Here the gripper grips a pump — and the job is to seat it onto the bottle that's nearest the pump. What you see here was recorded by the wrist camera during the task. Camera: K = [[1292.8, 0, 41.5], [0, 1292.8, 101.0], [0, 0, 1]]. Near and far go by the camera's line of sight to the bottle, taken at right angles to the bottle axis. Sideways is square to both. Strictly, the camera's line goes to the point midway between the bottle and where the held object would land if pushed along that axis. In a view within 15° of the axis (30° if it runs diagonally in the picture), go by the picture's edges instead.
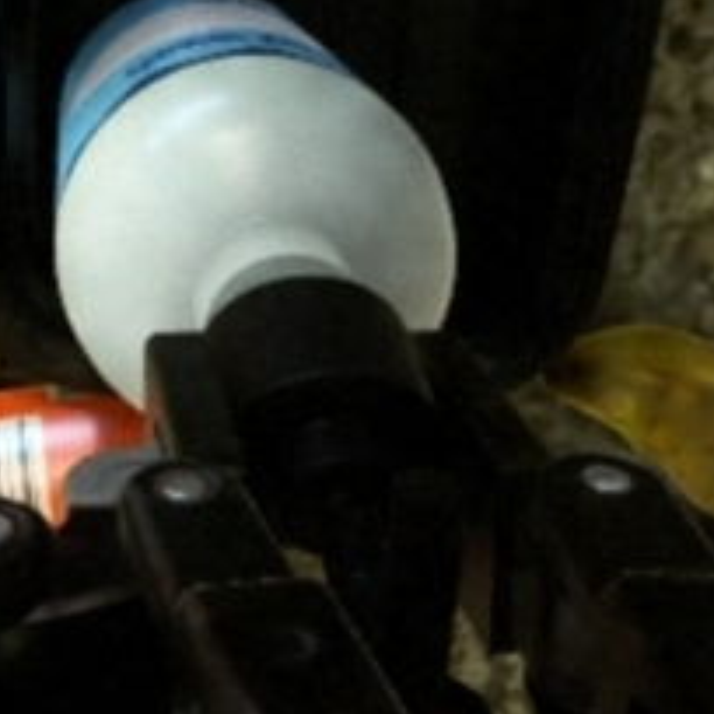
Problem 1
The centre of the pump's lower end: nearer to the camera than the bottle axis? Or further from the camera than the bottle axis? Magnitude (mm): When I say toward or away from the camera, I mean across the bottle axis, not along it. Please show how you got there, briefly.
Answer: Leading end at (300, 360), bottle at (289, 335)
Gap along the axis ≈ 17.2 mm
Pushed straight on, it lands at (278, 311)
Its miss has a component of 26.0 px nearer to the camera
Scale that way ≈ 6.72 px/mm
Offset = 26.0 / 6.72 = 3.9 mm
Answer: Nearer, 3.9 mm
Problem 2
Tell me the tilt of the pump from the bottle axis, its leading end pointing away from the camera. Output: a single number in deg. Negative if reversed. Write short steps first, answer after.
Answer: Leading end at (300, 360)
30 mm back along its center line: (351, 543)
If it were straight, that would be at (351, 473)
The difference has a component of 72.4 px further from the camera
At about 8.69 px/mm, that's 72.4 / 8.69 = 8.3 mm
Its back end leans asin(8.3 / 30) = 16° that way, so its leading end points nearer to the camera
Answer: -16
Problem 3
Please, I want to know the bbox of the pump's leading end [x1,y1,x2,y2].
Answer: [191, 271, 409, 441]
